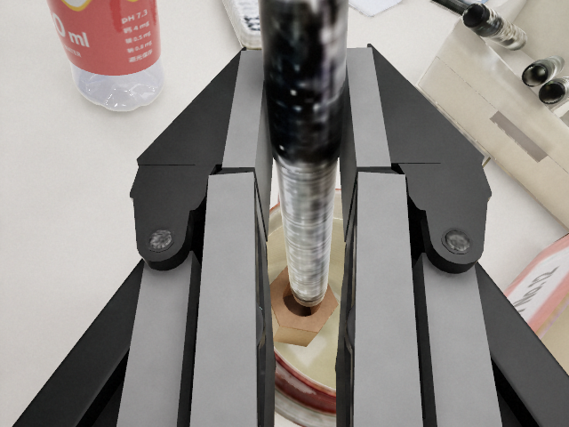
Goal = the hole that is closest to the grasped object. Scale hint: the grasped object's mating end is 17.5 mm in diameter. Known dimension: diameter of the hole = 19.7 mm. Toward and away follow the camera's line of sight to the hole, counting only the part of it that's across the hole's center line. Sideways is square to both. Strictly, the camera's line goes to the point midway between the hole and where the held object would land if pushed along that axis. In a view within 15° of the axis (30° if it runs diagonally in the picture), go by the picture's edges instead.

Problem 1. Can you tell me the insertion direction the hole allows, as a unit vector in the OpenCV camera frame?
[-0.17, 0.55, 0.82]

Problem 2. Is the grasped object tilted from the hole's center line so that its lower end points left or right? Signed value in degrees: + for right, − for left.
12

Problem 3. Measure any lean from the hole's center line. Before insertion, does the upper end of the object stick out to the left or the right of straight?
left

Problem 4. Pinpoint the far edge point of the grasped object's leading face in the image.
(315, 279)

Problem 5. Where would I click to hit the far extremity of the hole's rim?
(311, 281)

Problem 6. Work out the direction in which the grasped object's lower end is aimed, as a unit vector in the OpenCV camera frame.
[0.06, 0.56, 0.83]

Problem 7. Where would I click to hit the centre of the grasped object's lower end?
(308, 292)

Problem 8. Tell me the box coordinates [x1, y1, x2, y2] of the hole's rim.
[282, 278, 321, 316]

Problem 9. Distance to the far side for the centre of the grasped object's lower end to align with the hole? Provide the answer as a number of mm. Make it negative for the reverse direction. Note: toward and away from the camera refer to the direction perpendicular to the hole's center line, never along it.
-3.0

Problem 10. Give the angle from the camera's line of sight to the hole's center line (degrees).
25 degrees

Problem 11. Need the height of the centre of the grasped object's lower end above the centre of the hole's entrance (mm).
2.0 mm

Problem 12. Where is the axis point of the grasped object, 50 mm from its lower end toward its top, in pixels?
(307, 243)

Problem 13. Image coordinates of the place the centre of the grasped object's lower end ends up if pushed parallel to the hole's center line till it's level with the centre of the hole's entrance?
(307, 294)
